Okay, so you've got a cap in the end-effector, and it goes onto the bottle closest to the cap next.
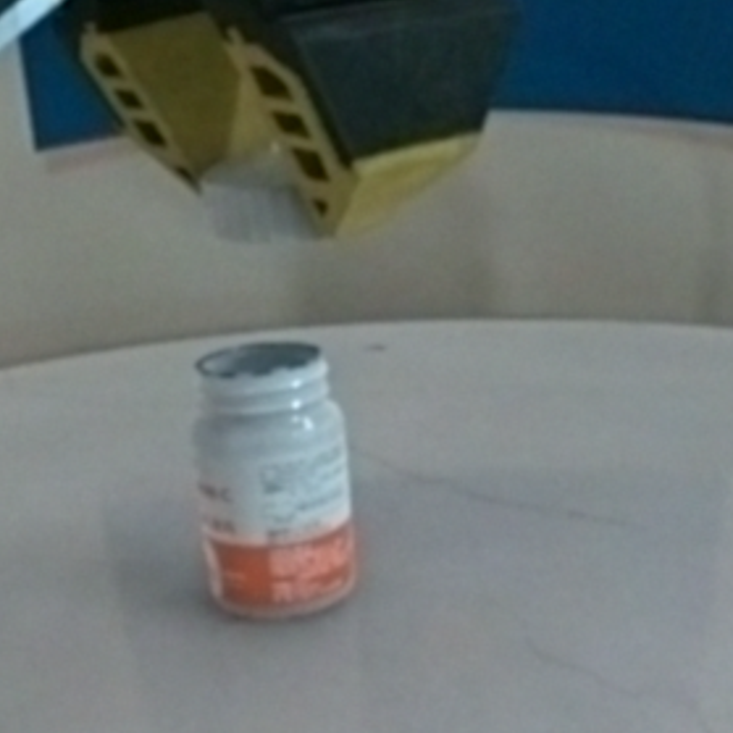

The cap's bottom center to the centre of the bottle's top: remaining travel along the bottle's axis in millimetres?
42.8 mm
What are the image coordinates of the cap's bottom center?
[292, 220]
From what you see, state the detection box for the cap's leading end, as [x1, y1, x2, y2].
[206, 198, 378, 244]
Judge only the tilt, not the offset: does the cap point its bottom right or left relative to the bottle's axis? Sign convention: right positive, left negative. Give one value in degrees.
-0.2
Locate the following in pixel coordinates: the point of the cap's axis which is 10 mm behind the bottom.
[289, 184]
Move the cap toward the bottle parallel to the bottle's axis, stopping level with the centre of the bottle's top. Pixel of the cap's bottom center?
[305, 370]
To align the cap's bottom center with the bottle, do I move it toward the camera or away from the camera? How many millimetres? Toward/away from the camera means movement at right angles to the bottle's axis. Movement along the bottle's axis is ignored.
Hard to tell from this view: probably between 16.0 mm away and 29.0 mm away. I'd look again from closer, or from another side.
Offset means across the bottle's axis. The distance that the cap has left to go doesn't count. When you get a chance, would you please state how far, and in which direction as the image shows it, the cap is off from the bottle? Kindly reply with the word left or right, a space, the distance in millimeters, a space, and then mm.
right 12.0 mm
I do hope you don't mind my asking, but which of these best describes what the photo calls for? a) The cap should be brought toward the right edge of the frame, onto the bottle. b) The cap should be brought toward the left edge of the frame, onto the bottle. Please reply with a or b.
b
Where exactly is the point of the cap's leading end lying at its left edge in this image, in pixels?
[206, 229]
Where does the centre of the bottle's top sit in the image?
[258, 356]
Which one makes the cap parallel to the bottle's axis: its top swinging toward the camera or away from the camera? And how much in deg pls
Away, 8.8°
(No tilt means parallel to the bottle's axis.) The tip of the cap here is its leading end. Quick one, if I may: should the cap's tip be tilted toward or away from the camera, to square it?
Toward
